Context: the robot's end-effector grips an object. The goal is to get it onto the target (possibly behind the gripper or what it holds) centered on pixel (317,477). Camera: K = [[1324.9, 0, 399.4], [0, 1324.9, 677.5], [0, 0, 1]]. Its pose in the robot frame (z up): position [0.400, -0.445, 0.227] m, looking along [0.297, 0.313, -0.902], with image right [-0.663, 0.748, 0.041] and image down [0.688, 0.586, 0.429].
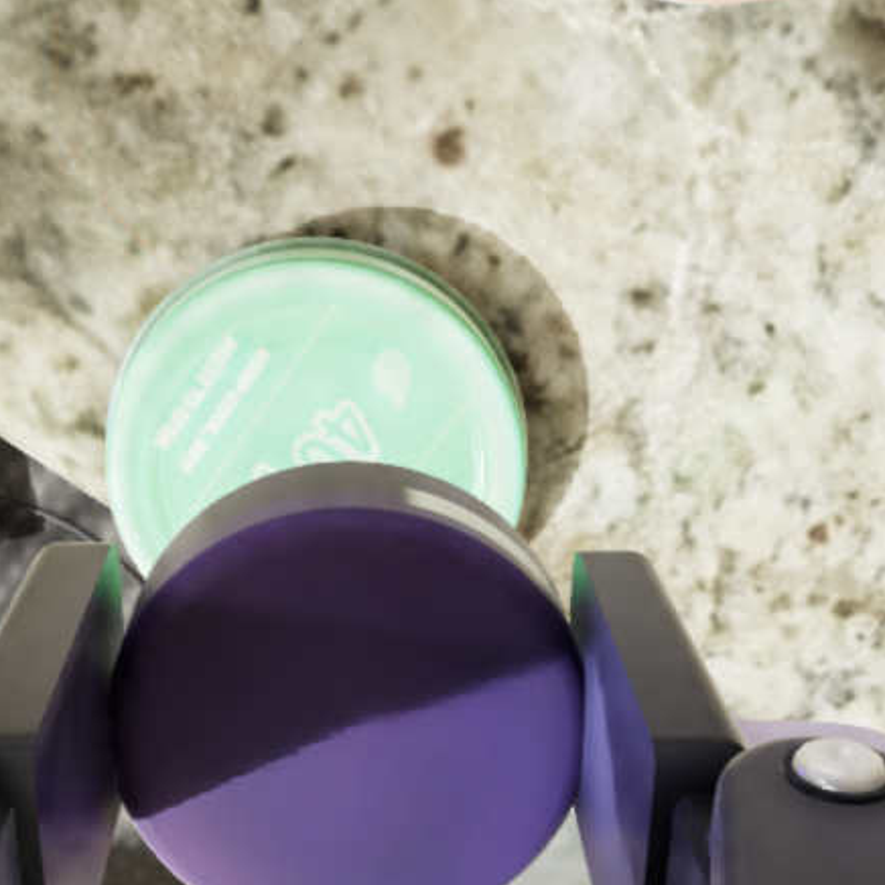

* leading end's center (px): (350, 673)
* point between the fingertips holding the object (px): (351, 651)
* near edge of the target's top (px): (320, 257)
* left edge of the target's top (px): (103, 471)
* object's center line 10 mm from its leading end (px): (350, 724)
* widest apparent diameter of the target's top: 423 px
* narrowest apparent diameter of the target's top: 407 px
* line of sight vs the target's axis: 17°
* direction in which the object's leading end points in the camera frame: [-0.04, -0.43, 0.90]
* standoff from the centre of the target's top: 102.9 mm
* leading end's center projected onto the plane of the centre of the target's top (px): (345, 400)
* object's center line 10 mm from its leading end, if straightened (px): (350, 723)
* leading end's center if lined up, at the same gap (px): (301, 794)
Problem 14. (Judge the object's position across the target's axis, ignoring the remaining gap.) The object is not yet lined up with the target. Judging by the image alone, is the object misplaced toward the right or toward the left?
Toward the right
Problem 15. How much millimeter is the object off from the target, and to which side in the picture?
4.3 mm to the right
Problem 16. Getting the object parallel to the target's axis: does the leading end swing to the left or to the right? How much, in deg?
0°
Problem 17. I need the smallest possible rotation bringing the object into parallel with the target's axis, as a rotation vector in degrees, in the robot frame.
[0, 0, 0]
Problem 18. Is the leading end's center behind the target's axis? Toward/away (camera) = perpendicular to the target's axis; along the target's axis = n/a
no
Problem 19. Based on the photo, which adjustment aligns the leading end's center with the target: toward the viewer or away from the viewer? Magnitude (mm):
12.8 mm away
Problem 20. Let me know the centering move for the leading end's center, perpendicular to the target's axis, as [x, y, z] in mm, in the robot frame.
[12.7, 4.8, 0.0]
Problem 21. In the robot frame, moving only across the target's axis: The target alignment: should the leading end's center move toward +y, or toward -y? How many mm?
4.8 mm +y
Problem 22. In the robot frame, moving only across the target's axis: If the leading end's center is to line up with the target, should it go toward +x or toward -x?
+x
